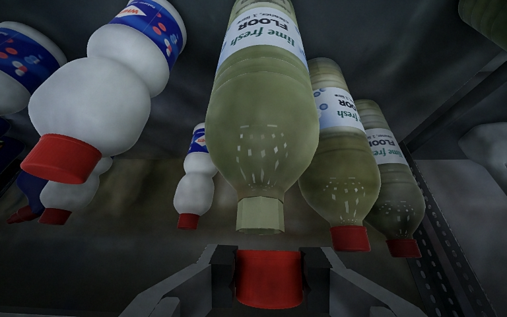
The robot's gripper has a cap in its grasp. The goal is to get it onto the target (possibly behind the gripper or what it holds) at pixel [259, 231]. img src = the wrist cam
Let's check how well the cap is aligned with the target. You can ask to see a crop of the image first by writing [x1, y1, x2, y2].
[210, 177, 350, 317]
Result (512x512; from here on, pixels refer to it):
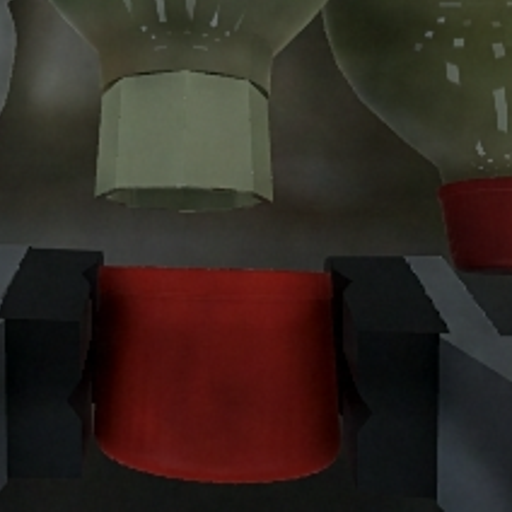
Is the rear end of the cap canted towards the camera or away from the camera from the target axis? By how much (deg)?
Away, 3°
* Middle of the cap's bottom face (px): (213, 268)
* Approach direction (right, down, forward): [0.03, -0.85, 0.52]
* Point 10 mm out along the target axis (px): (181, 279)
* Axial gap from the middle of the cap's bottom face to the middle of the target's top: 8.6 mm
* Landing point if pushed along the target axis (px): (212, 199)
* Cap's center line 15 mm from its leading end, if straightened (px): (214, 409)
